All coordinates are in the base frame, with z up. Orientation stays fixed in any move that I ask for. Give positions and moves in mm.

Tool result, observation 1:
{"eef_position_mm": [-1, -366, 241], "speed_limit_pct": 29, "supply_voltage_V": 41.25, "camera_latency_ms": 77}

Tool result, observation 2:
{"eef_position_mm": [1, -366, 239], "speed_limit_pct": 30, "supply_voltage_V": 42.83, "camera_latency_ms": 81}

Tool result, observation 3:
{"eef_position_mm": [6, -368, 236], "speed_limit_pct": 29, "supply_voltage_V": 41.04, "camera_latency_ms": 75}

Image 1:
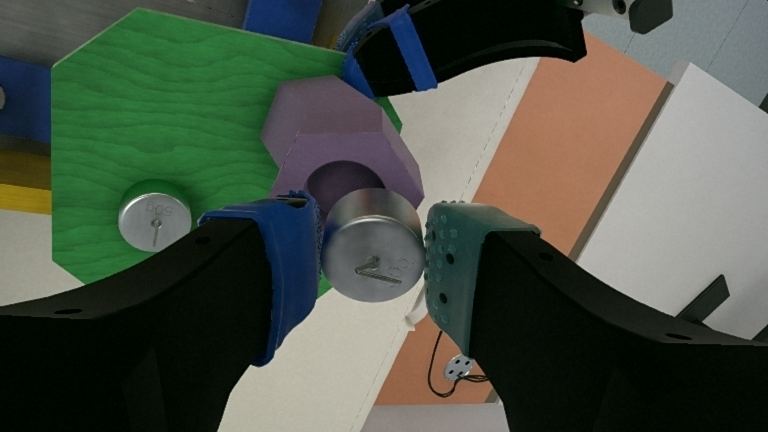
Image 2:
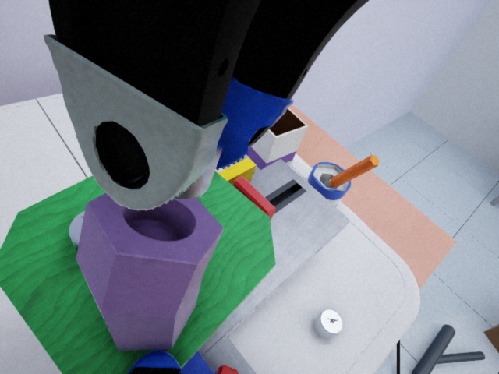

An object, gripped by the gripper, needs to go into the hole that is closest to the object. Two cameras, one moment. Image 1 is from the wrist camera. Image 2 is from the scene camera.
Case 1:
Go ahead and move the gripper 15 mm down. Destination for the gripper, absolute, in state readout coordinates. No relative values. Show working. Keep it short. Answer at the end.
Now at [6, -368, 236]
Move by [0, 0, -15]
x: 6 + 0 = 6
y: -368 + 0 = -368
z: 236 - 15 = 221
Answer: [6, -368, 221]
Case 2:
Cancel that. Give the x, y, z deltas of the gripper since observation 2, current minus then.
[5, -2, -3]
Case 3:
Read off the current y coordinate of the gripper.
-368
